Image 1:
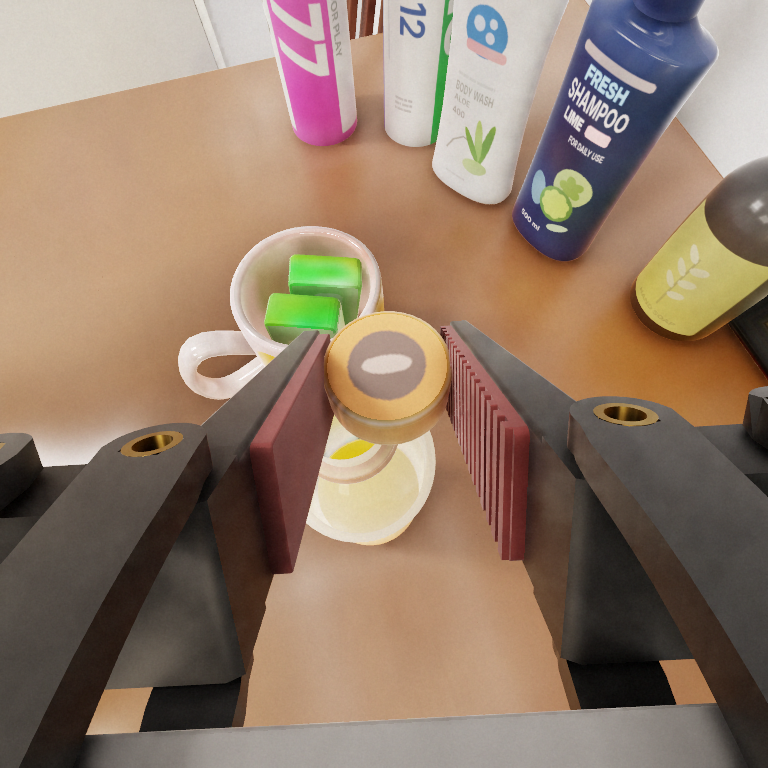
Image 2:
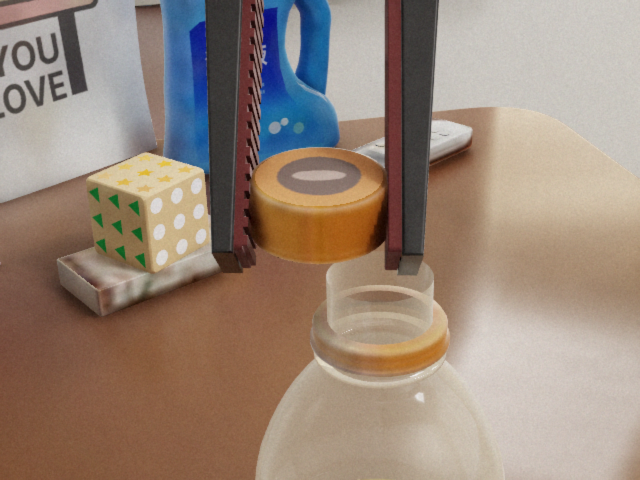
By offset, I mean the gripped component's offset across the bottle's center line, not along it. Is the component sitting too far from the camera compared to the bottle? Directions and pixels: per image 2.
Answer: No
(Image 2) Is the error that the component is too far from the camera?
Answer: No
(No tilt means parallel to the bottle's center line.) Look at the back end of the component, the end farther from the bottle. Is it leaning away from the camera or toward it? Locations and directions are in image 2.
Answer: Toward it
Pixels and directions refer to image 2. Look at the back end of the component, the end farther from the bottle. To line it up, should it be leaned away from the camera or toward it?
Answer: Away
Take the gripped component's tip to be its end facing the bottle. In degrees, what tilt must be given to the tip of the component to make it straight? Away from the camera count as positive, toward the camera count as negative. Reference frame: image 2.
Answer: -4.5°
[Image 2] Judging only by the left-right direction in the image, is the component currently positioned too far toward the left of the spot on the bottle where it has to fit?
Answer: Yes
